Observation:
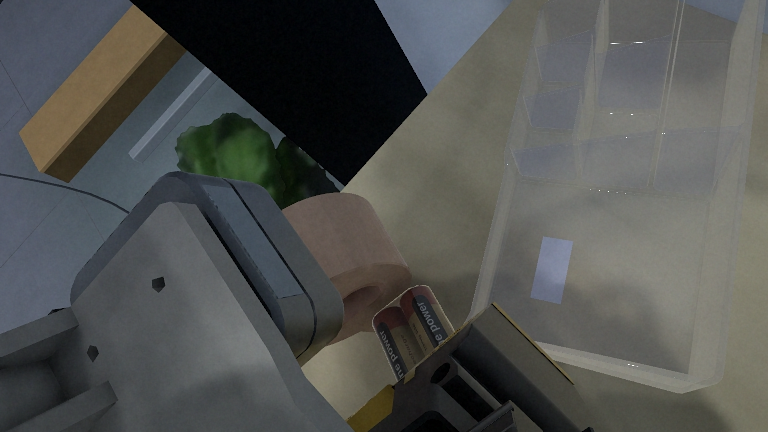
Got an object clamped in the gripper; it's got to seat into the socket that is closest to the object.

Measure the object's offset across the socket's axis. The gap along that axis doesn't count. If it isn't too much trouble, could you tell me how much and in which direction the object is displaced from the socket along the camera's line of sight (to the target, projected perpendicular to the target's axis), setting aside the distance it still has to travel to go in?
10.3 mm away from the camera
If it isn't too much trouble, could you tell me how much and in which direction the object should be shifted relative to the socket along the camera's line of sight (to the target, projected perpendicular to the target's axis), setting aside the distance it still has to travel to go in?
10.3 mm toward the camera
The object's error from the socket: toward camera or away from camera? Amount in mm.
Away from camera, 10.3 mm.
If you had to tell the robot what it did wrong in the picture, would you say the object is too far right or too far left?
I'd say it's too far right.
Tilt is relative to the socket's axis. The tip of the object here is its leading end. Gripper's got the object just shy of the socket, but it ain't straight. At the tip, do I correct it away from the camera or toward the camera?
Toward
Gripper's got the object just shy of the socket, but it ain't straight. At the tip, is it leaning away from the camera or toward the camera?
Away
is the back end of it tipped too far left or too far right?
left
